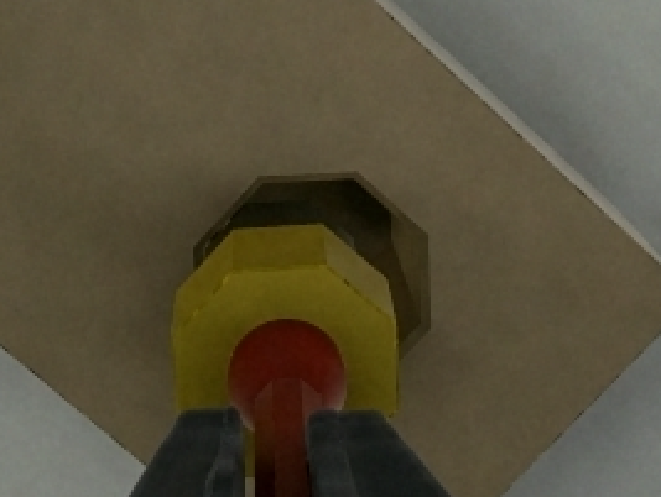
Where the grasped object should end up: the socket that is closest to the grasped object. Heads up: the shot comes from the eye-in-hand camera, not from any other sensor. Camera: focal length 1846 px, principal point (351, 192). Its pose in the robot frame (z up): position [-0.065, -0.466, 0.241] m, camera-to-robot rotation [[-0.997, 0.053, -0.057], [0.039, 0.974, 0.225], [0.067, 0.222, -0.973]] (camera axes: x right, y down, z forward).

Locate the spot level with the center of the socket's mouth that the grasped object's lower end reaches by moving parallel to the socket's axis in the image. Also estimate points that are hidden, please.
(280, 265)

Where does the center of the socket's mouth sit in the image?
(313, 288)

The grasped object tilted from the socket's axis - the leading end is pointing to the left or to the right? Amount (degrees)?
1° right

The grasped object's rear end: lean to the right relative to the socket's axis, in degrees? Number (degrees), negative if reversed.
-1

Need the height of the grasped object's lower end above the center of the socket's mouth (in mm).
2

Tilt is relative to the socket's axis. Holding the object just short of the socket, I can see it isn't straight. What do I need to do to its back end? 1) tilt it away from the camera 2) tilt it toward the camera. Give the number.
2

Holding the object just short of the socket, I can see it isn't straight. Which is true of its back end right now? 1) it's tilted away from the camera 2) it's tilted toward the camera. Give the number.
1

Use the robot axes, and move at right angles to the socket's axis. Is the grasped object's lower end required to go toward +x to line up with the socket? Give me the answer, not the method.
No

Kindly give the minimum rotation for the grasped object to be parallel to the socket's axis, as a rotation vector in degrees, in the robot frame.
[3, -1, 0]

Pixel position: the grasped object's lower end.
(281, 270)

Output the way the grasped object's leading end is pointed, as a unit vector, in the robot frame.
[-0.02, -0.06, -1.00]

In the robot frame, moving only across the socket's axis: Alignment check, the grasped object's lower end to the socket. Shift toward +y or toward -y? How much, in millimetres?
3 mm +y

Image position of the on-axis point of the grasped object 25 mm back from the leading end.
(285, 354)

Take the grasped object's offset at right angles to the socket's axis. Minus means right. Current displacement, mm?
3 mm

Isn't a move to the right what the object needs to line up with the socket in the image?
Yes

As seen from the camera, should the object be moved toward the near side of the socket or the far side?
far

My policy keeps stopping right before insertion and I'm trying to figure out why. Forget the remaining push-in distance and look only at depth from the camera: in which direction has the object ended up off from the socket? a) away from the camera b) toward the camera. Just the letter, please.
b
